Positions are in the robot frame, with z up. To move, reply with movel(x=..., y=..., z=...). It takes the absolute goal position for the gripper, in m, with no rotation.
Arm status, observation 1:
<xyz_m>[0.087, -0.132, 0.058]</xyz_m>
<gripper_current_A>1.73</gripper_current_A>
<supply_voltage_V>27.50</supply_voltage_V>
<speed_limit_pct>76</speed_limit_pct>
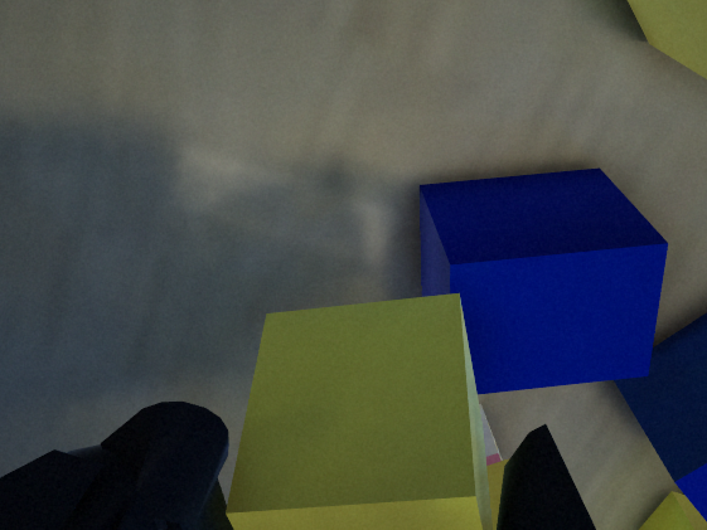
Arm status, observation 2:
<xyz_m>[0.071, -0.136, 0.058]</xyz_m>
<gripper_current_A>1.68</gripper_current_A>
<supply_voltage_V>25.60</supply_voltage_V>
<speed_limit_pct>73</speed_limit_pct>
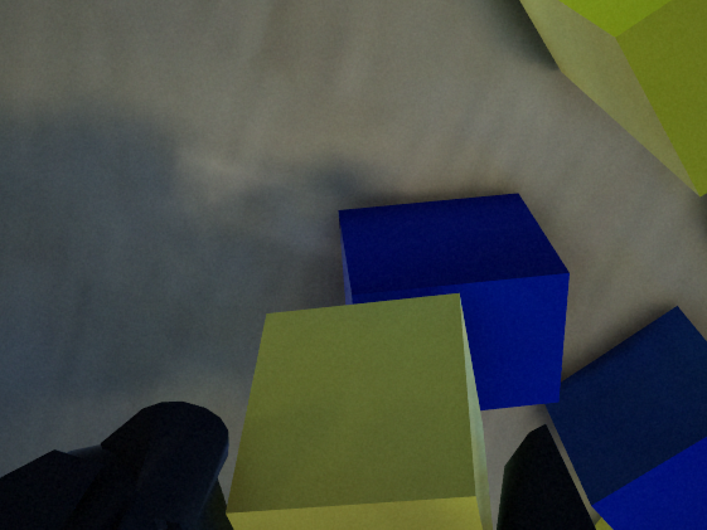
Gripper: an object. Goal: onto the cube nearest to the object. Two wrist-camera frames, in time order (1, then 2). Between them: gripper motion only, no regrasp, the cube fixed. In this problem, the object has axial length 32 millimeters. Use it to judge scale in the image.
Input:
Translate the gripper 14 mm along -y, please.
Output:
movel(x=0.071, y=-0.150, z=0.058)

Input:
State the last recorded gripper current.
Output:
1.68 A

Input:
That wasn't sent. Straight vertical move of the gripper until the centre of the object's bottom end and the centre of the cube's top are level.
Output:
movel(x=0.071, y=-0.136, z=0.046)
